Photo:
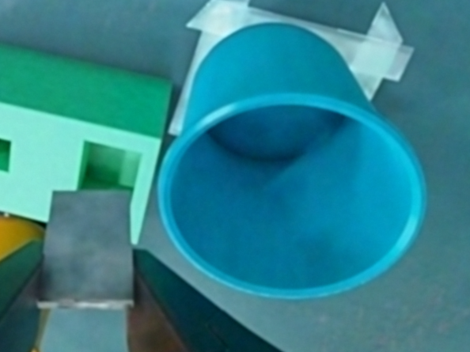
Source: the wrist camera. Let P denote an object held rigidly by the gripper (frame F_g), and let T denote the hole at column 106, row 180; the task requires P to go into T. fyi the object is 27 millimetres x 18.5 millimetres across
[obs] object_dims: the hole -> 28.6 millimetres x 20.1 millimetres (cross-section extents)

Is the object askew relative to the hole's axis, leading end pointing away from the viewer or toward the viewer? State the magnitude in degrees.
4 degrees toward

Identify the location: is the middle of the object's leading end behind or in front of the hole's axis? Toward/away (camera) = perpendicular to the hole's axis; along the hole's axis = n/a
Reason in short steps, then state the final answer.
Leading end at (92, 229), hole at (106, 180)
Gap along the axis ≈ 48.8 mm
Pushed straight in, it lands at (123, 128)
Its miss has a component of 54.6 px toward the viewer
Scale that way ≈ 2.47 px/mm
Offset = 54.6 / 2.47 = 22.1 mm
Answer: in front

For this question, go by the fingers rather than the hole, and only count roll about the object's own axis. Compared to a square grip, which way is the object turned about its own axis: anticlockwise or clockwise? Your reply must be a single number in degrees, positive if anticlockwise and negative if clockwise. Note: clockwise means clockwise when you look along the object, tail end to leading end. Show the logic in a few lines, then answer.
Across its leading end, its midline runs from (55, 228) to (129, 229)
Square in the fingers, that would run from (55, 226) to (129, 232)
So it's rolled about 5° anticlockwise
Answer: +5

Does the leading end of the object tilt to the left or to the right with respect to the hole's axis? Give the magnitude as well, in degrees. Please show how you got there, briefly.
Leading end at (92, 229)
30 mm back along its center line: (86, 341)
If it were straight, that would be at (62, 328)
The difference has a component of 27.4 px to the right
At about 4.94 px/mm, that's 27.4 / 4.94 = 5.5 mm
Its tail end leans asin(5.5 / 30) = 11° that way, so its leading end points to the left
Answer: 11 degrees left

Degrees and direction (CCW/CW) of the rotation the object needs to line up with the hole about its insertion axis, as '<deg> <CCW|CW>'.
8 CW

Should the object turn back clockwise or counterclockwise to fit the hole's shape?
clockwise
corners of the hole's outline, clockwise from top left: (83, 139), (142, 153), (128, 218), (73, 205)
